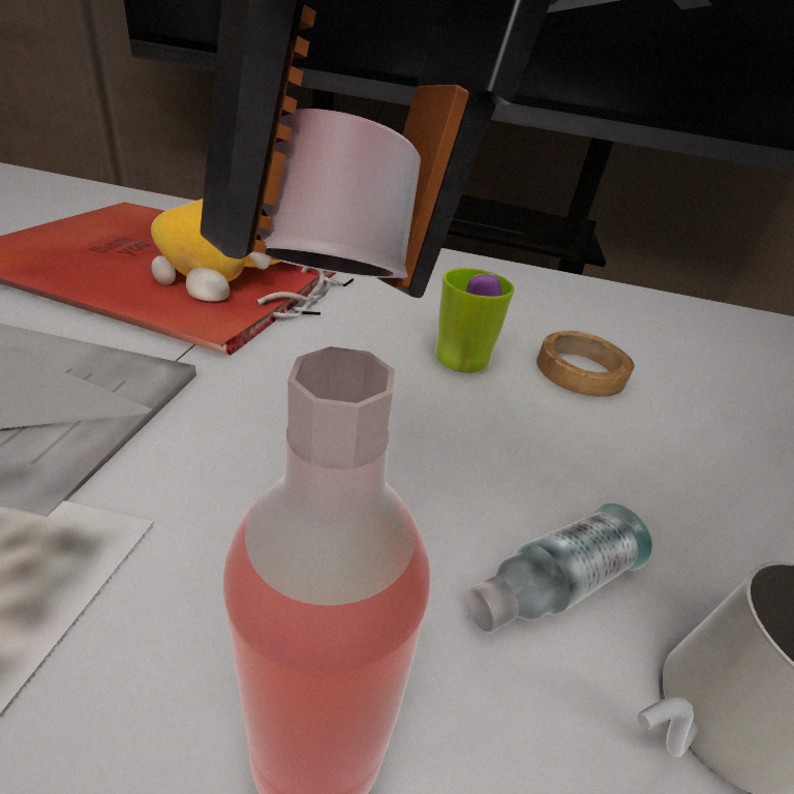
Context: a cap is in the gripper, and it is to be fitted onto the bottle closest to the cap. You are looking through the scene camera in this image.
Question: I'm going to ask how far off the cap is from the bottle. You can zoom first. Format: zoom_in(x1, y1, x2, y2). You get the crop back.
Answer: zoom_in(100, 70, 490, 460)
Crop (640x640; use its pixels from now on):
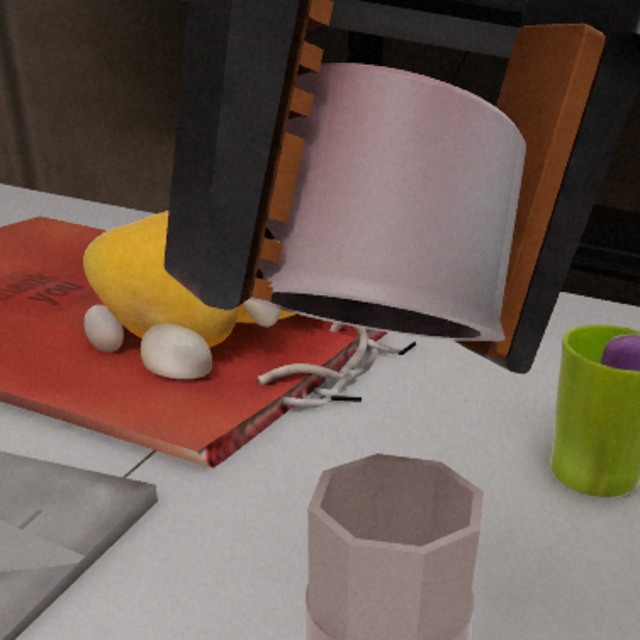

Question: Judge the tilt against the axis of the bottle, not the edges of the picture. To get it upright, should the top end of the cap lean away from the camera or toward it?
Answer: toward

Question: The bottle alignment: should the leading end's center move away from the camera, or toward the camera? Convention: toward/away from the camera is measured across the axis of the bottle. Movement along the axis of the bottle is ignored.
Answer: toward
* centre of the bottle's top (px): (398, 499)
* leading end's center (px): (374, 317)
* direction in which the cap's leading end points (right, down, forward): [-0.16, 0.98, 0.13]
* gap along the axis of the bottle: 25.0 mm
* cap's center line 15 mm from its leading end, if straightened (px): (380, 183)
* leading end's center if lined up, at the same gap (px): (411, 323)
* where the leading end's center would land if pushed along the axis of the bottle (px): (366, 492)
